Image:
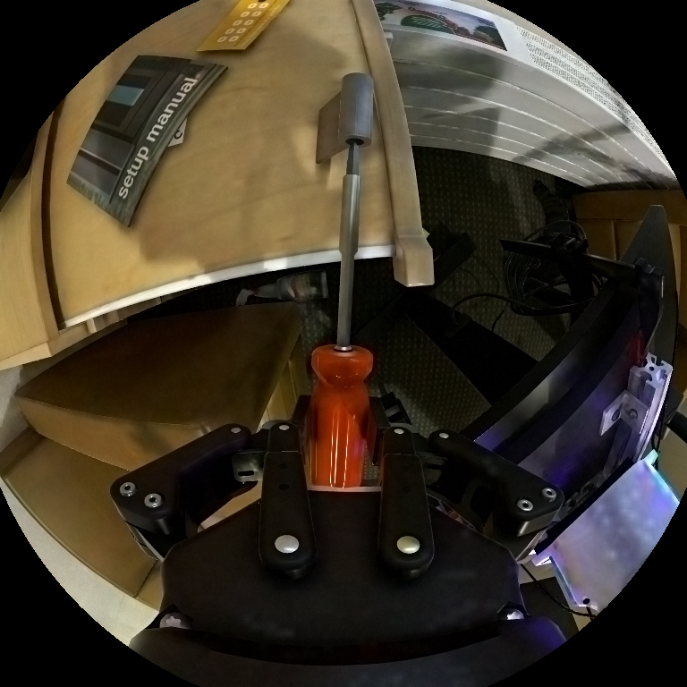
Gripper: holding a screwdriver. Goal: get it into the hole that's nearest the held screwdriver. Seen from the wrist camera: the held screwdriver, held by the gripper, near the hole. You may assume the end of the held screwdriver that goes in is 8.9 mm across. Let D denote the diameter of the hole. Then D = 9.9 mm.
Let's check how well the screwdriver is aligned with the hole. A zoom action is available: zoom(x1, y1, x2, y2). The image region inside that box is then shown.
zoom(310, 110, 410, 210)
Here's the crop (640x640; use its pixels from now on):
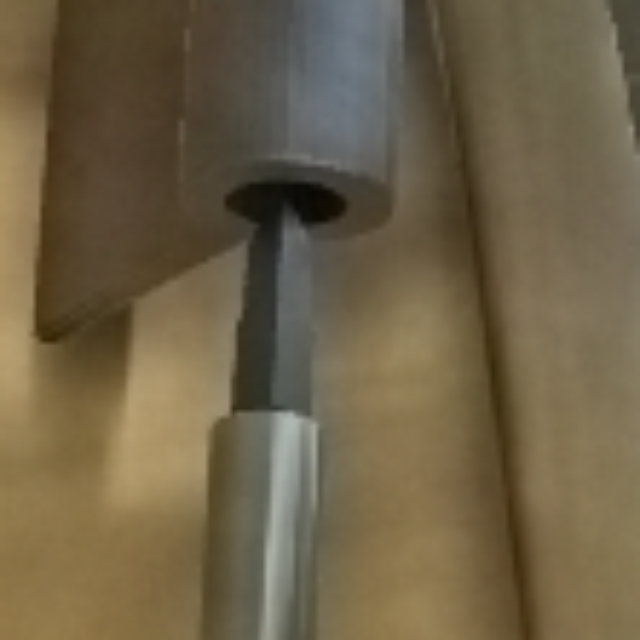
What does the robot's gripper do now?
Swing the screwdriver's back end 8 deg farther from the camera, pivoting on its leading end. Shift the screwdriver 3.2 mm farther from the camera. Then guide it straight in.
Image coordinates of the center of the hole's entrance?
[286, 204]
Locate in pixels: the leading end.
[281, 207]
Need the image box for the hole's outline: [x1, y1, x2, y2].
[224, 180, 348, 226]
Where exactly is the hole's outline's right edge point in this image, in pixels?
[348, 207]
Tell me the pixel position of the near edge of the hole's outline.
[287, 180]
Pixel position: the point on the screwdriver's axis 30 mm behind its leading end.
[263, 530]
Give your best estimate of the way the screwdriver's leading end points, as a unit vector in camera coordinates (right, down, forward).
[0.05, -0.98, -0.21]
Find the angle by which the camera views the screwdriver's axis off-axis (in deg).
57 deg
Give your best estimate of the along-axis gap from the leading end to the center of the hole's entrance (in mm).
1.8 mm
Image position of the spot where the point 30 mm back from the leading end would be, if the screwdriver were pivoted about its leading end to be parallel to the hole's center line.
[265, 546]
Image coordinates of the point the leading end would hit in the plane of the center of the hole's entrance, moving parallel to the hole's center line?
[282, 188]
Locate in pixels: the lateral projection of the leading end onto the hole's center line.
[285, 222]
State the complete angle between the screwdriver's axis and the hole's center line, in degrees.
8 deg
